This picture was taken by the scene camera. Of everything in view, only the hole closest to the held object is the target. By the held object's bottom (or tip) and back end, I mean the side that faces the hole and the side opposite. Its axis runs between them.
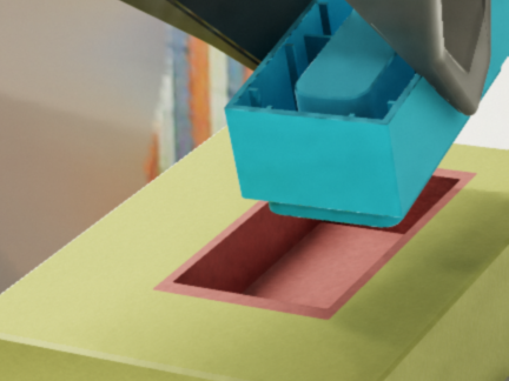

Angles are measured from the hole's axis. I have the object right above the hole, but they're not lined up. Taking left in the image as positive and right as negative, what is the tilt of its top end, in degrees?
6°

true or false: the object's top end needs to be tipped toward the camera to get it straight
false

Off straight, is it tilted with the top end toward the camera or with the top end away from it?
Top toward

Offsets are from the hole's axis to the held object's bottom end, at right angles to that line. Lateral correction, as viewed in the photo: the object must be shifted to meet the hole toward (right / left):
Left

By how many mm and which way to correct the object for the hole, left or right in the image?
13.8 mm left

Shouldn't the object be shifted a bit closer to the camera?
No

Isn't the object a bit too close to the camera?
Yes
